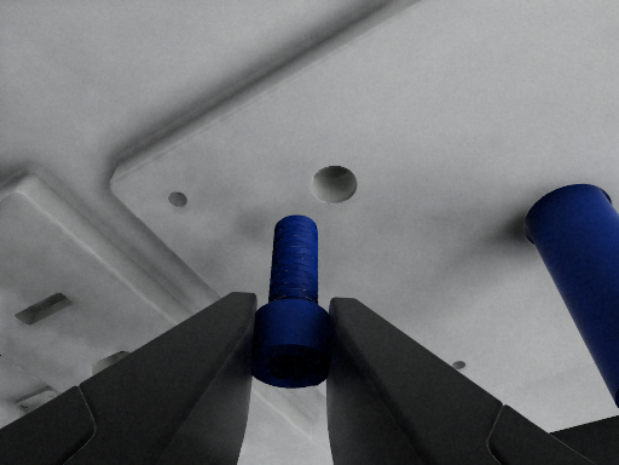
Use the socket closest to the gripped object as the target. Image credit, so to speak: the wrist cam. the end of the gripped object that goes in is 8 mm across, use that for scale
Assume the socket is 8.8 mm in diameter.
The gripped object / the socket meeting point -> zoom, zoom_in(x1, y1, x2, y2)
zoom_in(150, 110, 400, 360)
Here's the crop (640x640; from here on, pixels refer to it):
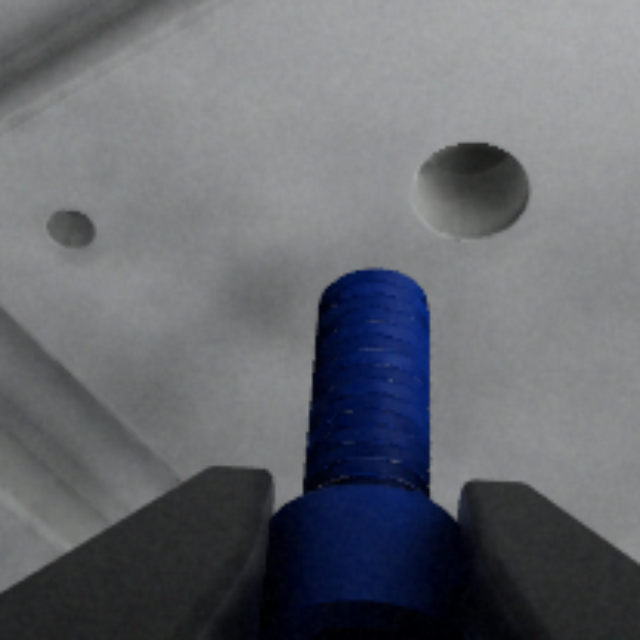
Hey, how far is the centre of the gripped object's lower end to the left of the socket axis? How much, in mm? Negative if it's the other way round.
+7.3
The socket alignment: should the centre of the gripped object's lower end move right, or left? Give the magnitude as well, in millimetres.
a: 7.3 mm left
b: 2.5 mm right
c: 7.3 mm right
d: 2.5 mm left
c
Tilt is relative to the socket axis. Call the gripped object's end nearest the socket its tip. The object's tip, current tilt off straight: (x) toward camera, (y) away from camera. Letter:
x
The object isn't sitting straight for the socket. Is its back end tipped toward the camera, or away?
Away
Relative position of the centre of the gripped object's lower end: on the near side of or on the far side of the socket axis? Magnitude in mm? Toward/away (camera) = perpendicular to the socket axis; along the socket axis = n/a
2.0 mm to the far side
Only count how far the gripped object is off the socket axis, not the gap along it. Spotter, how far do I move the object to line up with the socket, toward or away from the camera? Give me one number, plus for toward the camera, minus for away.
+2.0 mm
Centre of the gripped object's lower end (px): (374,308)
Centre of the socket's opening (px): (470,193)
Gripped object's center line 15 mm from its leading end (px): (367,475)
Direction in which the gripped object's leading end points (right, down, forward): [0.01, -0.71, 0.71]
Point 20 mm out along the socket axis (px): (480,368)
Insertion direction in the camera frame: [0.00, -0.64, 0.77]
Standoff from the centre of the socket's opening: 11.4 mm
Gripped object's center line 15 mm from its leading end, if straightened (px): (368,462)
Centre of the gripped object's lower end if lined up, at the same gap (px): (476,286)
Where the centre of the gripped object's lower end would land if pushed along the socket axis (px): (377,215)
